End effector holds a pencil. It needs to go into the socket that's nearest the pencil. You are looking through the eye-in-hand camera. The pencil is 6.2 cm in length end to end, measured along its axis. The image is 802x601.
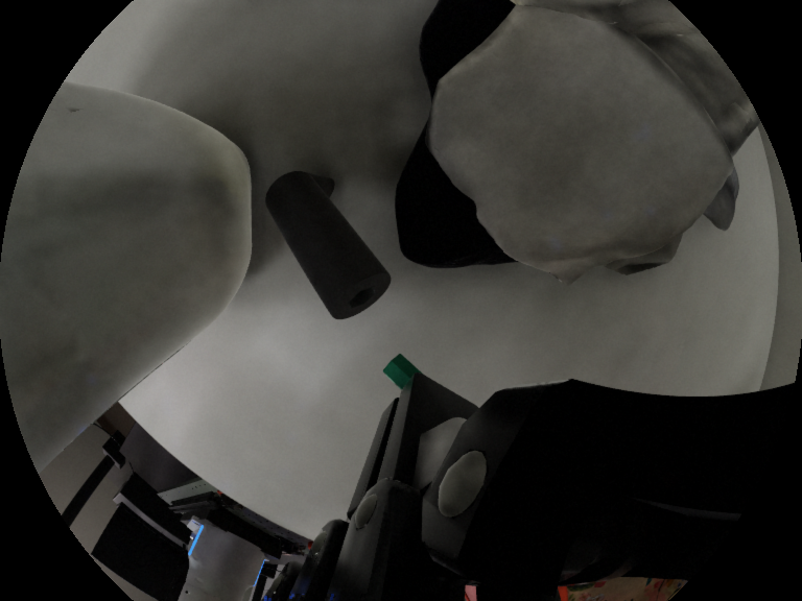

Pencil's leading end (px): x=391, y=363
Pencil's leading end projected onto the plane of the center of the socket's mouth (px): x=357, y=315
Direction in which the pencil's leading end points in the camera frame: [-0.73, -0.63, 0.29]
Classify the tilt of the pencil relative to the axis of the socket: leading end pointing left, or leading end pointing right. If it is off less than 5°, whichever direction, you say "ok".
Left
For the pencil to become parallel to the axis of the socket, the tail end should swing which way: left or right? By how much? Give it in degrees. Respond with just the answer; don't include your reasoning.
10.7° left
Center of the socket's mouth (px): x=362, y=297
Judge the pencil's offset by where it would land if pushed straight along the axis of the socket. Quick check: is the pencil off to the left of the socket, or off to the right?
It's off to the left.
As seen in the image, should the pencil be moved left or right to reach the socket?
Right
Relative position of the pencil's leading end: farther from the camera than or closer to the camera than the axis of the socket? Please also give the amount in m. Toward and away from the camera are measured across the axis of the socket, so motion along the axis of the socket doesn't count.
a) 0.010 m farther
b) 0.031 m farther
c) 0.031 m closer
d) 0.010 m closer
a
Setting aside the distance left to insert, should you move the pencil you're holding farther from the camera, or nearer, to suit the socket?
Nearer
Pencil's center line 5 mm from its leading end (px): x=403, y=374
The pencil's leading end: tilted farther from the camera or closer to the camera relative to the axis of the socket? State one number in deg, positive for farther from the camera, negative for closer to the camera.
2.4
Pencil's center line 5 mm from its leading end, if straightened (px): x=401, y=376
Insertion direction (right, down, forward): [-0.59, -0.76, 0.28]
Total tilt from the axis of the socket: 11.0°
